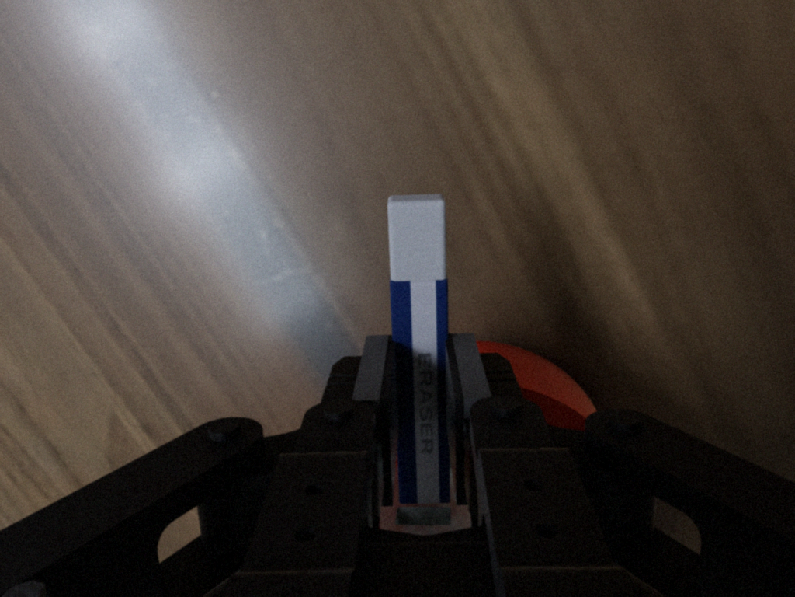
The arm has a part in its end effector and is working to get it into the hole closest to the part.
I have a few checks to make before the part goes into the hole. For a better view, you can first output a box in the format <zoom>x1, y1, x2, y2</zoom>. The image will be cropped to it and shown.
<zoom>320, 280, 600, 560</zoom>
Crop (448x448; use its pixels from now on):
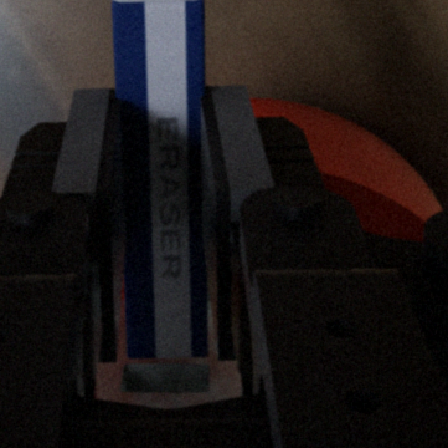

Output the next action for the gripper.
Tilt the part's tail end 9 deg away from the camera, pivoting on its leading end. Roll it 4 deg clockwise, as seen from its tail end. Move the part 4 mm toward the camera. Then slide it straight in.

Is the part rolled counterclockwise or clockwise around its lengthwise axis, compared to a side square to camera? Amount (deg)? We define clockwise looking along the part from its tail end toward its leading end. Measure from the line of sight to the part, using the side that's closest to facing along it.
0 deg
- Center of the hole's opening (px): [165, 377]
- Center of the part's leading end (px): [167, 344]
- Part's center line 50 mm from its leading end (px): [159, 46]
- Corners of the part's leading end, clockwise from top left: [127, 330], [205, 329], [208, 358], [127, 360]
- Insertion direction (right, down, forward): [0.04, 0.97, 0.22]
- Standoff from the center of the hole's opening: 3 mm
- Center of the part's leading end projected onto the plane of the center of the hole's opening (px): [167, 363]
